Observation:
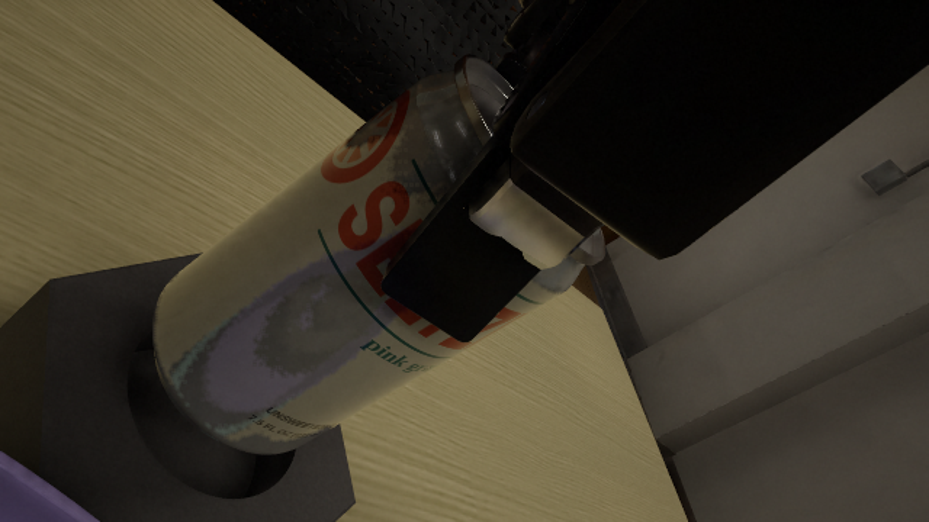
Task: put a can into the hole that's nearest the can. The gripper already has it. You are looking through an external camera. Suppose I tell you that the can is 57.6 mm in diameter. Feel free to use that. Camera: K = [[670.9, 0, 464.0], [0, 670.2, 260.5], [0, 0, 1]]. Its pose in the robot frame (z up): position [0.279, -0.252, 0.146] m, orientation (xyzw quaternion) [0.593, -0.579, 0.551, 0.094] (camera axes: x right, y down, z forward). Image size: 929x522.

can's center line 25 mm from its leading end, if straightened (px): x=288, y=324
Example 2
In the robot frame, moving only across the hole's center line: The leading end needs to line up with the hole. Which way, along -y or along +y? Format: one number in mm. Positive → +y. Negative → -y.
-9.2
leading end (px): x=228, y=368
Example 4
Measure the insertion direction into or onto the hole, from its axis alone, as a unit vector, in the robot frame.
[0.00, 0.00, -1.00]
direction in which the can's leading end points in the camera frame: [-0.78, 0.51, 0.37]
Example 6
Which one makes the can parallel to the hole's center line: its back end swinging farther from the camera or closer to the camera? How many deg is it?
0.3 deg closer
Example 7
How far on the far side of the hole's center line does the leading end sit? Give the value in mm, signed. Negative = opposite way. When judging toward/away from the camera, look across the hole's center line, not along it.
-6.4
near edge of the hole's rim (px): x=152, y=454
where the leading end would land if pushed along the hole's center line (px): x=193, y=394
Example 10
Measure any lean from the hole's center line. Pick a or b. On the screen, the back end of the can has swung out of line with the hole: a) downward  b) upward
a
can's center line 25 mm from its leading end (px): x=289, y=326
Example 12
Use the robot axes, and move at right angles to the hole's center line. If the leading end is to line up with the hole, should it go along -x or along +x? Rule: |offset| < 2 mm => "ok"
ok
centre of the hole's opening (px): x=221, y=402
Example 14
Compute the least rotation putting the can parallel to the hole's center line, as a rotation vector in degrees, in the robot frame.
[-1, 1, 0]
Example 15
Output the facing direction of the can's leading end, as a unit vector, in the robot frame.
[0.02, 0.02, -1.00]
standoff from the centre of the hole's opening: 16.0 mm
